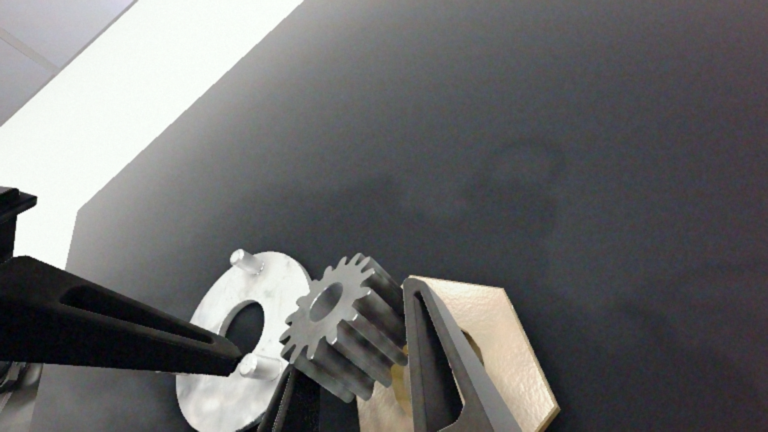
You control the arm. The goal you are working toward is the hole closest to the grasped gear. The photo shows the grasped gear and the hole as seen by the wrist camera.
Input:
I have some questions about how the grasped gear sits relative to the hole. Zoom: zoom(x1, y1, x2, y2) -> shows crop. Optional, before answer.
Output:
zoom(290, 192, 530, 432)
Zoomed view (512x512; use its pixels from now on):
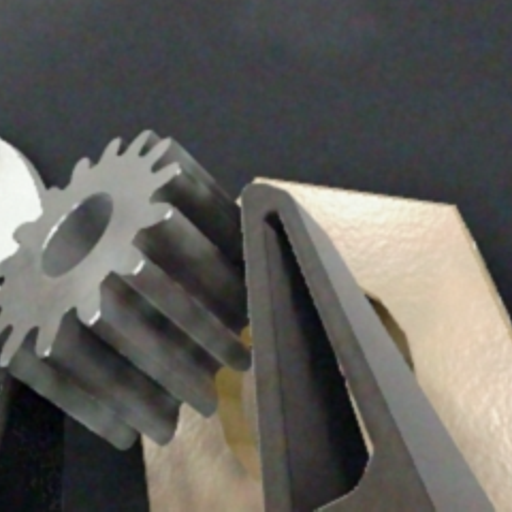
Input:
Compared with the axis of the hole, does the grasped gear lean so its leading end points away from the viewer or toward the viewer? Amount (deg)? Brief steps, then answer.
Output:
Leading end at (177, 320)
20 mm back along its center line: (98, 253)
If it were straight, that would be at (113, 294)
The difference has a component of 37.4 px away from the viewer
At about 5.21 px/mm, that's 37.4 / 5.21 = 7.2 mm
Its rear end leans asin(7.2 / 20) = 21° that way, so its leading end points toward the viewer
Answer: Toward, 21°
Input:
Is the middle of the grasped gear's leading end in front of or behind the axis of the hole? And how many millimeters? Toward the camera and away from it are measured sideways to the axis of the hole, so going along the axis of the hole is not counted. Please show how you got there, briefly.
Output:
Leading end at (177, 320), hole at (309, 379)
Gap along the axis ≈ 43.3 mm
Pushed straight in, it lands at (271, 358)
Its miss has a component of 42.4 px away from the viewer
Scale that way ≈ 4.52 px/mm
Offset = 42.4 / 4.52 = 9.4 mm
Answer: Behind, 9.4 mm
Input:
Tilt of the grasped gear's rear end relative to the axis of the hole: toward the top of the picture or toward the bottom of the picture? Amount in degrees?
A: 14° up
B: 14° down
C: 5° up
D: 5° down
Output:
A
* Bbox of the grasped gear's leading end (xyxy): [85, 217, 278, 450]
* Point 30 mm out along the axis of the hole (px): (253, 357)
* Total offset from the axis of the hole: 9.4 mm
